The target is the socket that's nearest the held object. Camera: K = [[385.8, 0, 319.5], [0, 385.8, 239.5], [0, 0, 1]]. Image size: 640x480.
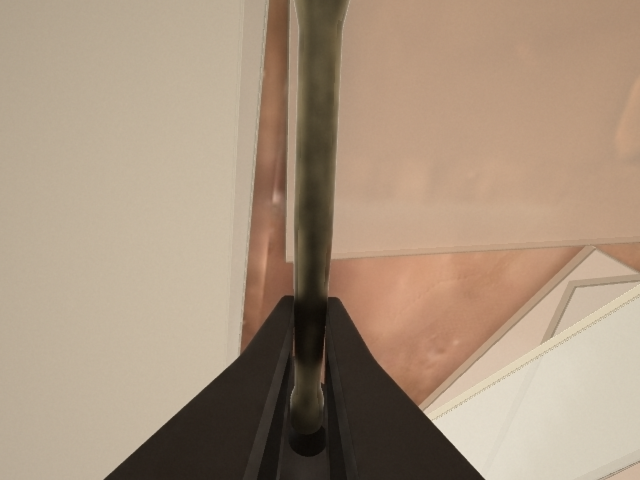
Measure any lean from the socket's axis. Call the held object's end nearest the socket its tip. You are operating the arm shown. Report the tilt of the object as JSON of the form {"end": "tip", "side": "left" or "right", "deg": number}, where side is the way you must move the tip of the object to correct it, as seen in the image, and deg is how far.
{"end": "tip", "side": "left", "deg": 2}

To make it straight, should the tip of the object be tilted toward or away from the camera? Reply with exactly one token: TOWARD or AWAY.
AWAY

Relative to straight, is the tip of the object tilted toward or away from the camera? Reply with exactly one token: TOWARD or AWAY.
TOWARD

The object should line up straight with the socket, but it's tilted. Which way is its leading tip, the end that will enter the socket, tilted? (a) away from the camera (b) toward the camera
b

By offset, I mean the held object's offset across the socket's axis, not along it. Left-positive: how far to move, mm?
-0.9 mm

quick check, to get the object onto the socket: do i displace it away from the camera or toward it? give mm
toward the camera, 1.6 mm

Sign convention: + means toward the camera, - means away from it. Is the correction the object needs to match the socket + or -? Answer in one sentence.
The correction is +.

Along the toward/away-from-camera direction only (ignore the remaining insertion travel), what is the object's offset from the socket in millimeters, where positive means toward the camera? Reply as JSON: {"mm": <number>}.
{"mm": -1.6}
